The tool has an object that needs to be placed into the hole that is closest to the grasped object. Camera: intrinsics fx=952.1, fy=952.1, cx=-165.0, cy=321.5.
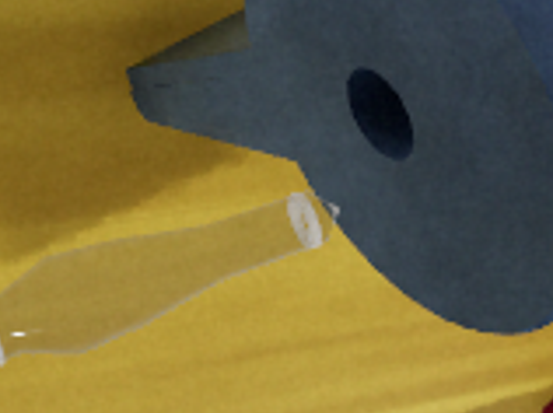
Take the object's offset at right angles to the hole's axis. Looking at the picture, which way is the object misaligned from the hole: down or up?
Down
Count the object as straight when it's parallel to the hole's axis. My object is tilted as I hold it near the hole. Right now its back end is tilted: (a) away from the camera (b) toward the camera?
a
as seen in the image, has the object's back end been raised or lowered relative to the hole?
it's been raised.
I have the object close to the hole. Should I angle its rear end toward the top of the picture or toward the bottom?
Bottom
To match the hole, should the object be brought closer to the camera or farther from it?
Closer
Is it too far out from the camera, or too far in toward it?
Too far out from the camera, 7 mm.
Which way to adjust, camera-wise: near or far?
Near.
